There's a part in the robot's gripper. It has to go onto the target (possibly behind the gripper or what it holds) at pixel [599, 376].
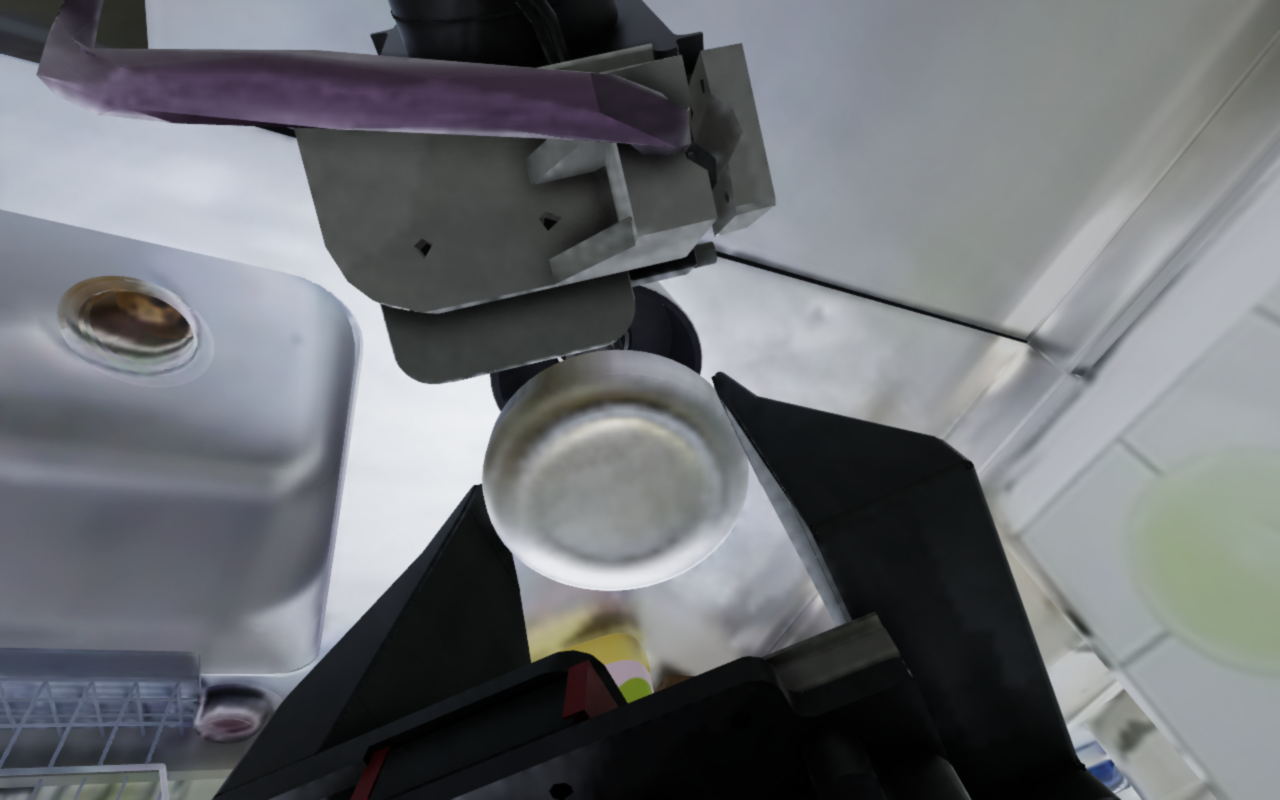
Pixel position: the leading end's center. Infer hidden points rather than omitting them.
[616, 466]
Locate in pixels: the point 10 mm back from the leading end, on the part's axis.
[618, 489]
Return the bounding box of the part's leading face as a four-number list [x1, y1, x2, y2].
[487, 350, 740, 561]
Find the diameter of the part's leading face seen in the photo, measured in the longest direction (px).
254 px
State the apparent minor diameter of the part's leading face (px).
211 px
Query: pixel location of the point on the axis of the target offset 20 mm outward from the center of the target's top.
[610, 420]
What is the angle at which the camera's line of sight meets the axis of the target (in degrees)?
36°
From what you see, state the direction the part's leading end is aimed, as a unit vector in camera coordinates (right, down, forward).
[-0.09, -0.47, 0.88]
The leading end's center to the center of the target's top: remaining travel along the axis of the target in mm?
32.0 mm
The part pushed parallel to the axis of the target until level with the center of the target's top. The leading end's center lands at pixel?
[598, 391]
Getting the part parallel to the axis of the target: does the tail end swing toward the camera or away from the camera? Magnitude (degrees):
away, 11°
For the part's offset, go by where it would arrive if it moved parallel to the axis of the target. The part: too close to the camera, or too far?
Too far
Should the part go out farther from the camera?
No
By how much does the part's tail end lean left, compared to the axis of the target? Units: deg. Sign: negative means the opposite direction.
4
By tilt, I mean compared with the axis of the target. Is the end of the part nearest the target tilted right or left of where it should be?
right
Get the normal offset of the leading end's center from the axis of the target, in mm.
5.4 mm
